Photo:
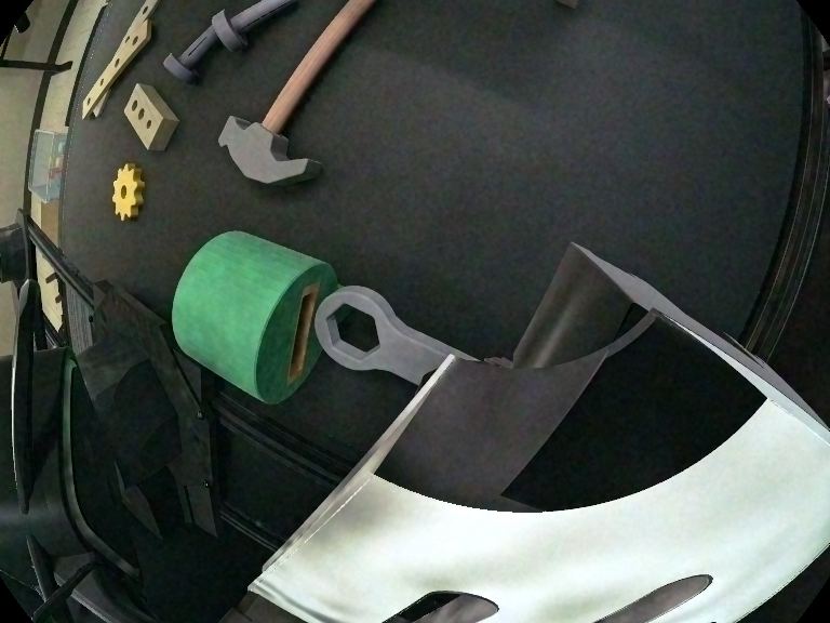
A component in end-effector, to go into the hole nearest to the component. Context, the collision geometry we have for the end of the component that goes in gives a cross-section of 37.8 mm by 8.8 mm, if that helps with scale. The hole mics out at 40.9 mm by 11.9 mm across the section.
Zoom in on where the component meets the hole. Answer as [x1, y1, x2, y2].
[220, 220, 450, 450]
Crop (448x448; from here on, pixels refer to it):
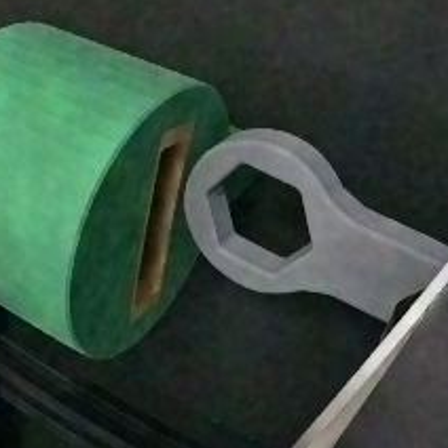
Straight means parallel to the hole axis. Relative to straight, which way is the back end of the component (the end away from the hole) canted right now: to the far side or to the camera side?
Far side
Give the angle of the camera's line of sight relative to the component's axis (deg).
69.5
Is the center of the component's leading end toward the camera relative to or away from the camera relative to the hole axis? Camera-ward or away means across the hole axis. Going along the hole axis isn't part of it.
away
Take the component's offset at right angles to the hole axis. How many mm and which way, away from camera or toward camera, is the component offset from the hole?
4 mm away from the camera.
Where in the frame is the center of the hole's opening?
(159, 226)
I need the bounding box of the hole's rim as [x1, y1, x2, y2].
[133, 137, 189, 309]
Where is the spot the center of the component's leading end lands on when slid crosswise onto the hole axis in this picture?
(165, 229)
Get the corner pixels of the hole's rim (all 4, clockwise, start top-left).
(161, 150), (189, 137), (158, 289), (133, 309)
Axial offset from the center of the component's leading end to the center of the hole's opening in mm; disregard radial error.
2 mm
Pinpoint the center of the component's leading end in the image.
(194, 180)
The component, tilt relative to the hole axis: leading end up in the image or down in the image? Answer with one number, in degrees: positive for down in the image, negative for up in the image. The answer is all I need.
-2.8
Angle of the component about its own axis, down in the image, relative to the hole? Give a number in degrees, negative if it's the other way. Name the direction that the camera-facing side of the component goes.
+6.7
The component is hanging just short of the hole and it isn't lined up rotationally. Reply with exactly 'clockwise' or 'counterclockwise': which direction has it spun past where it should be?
counterclockwise
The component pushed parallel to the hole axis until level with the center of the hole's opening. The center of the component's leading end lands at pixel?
(187, 177)
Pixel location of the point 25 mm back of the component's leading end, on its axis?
(288, 226)
